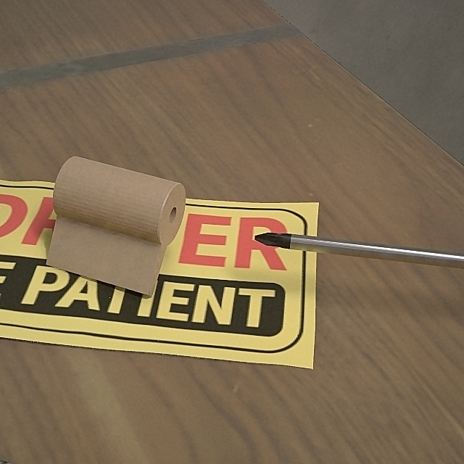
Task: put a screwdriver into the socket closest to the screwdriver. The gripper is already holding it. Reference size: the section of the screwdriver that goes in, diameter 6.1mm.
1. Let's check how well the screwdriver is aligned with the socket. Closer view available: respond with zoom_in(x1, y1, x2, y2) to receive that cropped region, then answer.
zoom_in(120, 120, 350, 350)
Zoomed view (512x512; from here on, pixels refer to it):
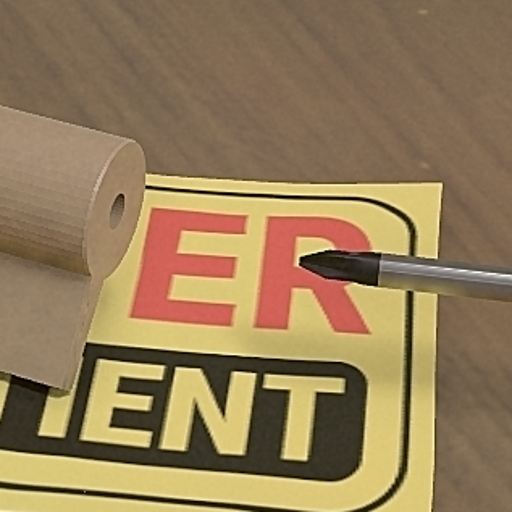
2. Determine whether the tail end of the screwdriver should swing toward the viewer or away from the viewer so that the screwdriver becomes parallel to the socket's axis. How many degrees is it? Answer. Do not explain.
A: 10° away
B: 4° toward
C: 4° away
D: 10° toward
D
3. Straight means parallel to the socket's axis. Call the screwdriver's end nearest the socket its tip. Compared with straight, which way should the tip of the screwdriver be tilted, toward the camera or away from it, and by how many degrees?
Away from the camera, 10°
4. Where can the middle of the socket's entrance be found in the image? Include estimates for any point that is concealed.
(117, 211)
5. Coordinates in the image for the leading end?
(299, 260)
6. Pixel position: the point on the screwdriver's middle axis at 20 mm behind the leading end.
(414, 273)
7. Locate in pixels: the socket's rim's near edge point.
(110, 209)
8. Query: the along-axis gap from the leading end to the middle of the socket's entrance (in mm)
34.7
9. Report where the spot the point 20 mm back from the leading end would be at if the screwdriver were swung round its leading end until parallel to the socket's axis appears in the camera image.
(409, 290)
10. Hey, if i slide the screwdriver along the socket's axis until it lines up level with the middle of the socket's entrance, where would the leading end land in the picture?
(116, 211)
